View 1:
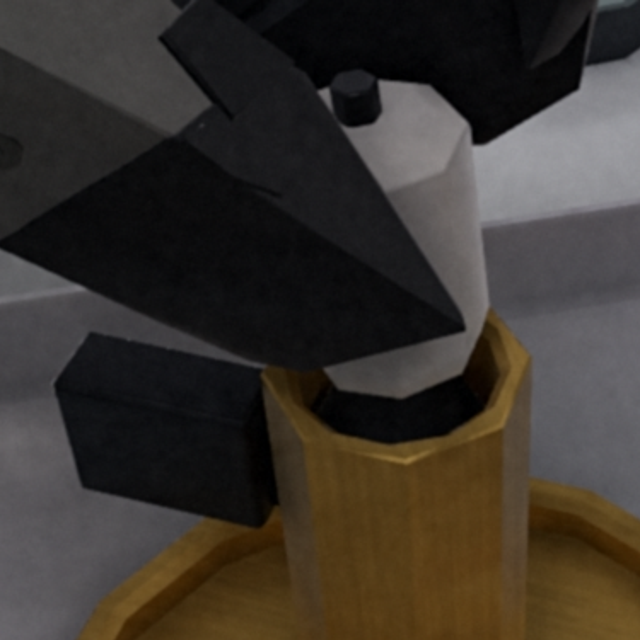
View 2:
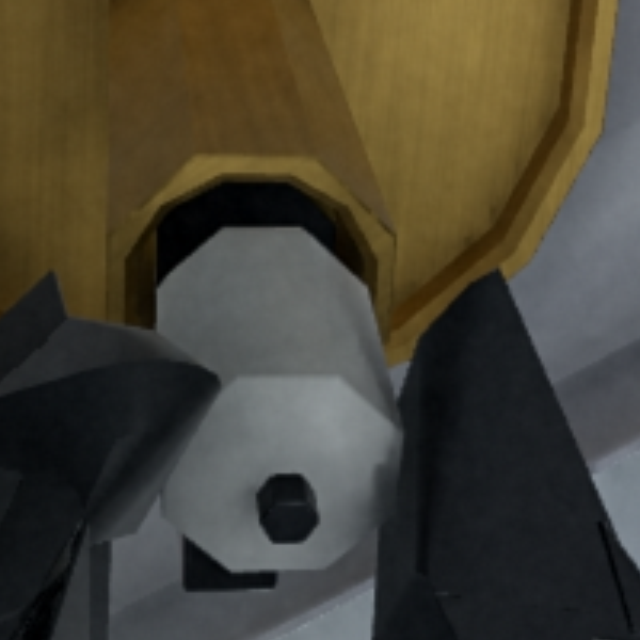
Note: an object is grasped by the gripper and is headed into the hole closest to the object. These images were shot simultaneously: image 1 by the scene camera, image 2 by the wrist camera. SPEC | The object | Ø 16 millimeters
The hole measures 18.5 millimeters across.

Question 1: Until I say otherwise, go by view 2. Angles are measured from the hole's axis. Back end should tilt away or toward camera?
toward

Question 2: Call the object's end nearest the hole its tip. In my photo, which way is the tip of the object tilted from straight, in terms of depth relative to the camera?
Toward the camera

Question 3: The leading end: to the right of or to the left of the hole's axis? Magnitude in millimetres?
right, 0.4 mm

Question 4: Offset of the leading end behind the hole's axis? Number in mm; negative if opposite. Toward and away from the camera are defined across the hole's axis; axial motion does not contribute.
-0.1

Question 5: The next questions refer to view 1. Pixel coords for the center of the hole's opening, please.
(397, 364)

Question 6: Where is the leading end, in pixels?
(396, 343)

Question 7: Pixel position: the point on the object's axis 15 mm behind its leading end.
(373, 207)

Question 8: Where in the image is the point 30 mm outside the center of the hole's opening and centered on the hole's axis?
(381, 80)

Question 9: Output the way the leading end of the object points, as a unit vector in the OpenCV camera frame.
[0.06, 0.69, 0.72]

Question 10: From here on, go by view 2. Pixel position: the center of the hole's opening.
(251, 291)

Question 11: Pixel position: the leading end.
(258, 305)

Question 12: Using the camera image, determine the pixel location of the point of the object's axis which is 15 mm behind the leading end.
(274, 416)

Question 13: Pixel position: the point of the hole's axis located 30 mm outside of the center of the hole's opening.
(285, 496)

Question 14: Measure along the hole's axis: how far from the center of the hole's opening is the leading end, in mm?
2.9 mm

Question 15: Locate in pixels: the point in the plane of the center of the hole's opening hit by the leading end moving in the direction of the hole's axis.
(255, 289)

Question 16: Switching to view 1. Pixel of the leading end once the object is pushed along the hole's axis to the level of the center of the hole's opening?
(398, 366)
